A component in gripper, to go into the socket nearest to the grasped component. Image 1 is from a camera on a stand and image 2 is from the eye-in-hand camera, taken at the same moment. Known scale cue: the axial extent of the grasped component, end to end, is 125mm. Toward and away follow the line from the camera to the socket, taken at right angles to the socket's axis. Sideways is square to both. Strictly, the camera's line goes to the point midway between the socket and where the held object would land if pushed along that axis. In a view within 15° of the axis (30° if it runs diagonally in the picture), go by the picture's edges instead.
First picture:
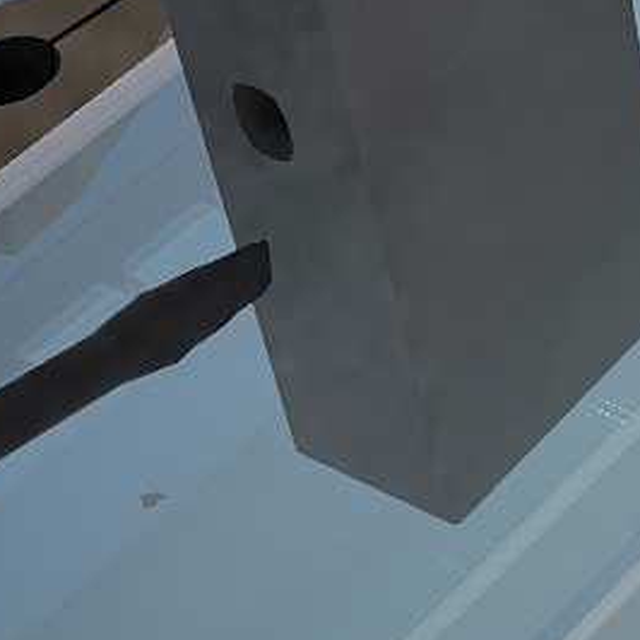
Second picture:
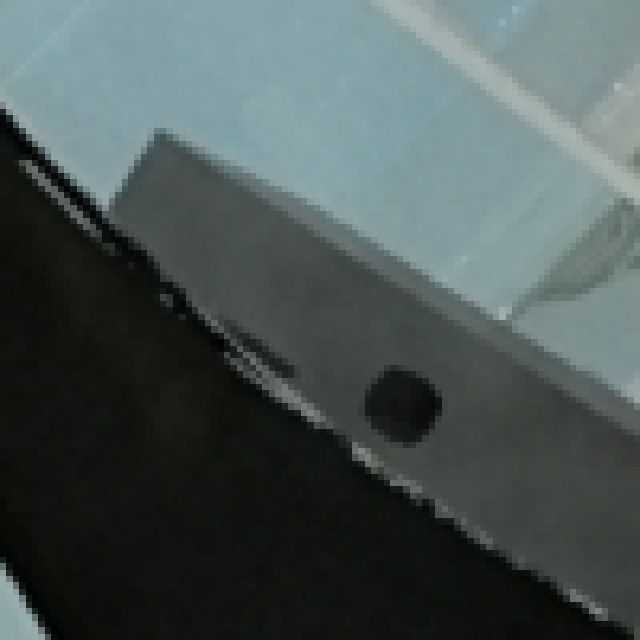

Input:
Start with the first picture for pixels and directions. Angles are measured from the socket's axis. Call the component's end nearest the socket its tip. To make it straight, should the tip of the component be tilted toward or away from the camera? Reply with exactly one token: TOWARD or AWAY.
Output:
TOWARD

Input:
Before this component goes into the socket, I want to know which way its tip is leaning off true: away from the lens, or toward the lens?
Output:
Away from the lens

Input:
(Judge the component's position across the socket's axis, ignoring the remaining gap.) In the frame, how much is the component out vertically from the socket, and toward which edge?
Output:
7.9 mm, toward the bottom edge

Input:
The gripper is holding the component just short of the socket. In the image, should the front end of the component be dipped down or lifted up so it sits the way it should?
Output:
up

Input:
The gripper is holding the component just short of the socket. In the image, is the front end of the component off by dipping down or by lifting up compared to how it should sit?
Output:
down

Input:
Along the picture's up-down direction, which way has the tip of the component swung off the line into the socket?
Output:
Downward

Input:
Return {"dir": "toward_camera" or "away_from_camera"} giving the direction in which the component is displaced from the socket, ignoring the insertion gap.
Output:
{"dir": "away_from_camera"}

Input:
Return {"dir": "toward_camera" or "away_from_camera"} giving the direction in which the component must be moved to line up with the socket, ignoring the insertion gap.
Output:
{"dir": "toward_camera"}

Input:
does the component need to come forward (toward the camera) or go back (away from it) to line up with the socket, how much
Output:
forward, 5.0 mm
